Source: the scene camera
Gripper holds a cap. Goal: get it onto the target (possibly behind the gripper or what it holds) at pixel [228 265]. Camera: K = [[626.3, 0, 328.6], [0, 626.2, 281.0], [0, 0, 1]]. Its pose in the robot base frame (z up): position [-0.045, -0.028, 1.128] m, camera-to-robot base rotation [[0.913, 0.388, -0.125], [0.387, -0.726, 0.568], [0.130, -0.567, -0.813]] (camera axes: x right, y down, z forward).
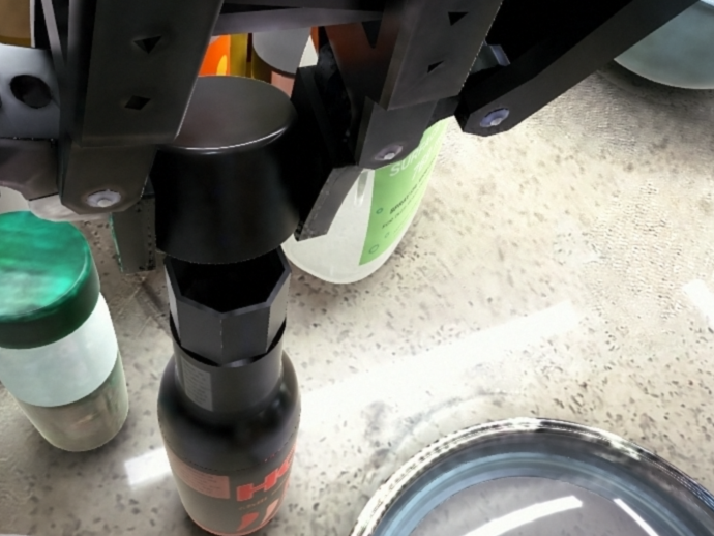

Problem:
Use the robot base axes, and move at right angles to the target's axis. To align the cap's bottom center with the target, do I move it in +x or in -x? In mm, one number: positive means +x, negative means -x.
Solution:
3.5

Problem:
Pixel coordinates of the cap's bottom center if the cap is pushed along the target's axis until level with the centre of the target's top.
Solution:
x=223, y=246

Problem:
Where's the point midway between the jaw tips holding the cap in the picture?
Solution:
x=217, y=215

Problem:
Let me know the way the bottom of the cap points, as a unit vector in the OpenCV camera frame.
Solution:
[-0.04, 0.75, 0.66]

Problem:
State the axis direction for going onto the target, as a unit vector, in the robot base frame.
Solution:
[0.00, 0.00, -1.00]

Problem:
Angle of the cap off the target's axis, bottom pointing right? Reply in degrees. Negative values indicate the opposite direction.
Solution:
4

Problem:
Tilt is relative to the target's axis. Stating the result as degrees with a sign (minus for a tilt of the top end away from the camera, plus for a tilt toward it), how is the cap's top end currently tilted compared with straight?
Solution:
-14°

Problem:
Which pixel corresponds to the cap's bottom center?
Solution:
x=223, y=215

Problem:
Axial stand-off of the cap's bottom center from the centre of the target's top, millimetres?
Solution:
11.1 mm

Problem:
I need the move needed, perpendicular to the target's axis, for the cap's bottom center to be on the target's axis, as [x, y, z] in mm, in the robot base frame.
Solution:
[3.5, -4.2, 0.0]

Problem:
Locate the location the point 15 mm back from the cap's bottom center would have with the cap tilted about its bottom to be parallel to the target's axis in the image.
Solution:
x=222, y=166

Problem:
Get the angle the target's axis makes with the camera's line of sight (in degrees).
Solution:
36

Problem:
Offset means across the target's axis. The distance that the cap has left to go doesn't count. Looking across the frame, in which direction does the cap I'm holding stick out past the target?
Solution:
To the left.

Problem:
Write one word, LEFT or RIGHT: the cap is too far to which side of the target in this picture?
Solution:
LEFT

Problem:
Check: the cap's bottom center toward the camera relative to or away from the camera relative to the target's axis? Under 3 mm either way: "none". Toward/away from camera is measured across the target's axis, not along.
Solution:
away

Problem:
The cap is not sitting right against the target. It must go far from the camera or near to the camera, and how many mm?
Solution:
Near to the camera, by 5.4 mm.

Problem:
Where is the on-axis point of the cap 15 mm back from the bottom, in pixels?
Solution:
x=217, y=155
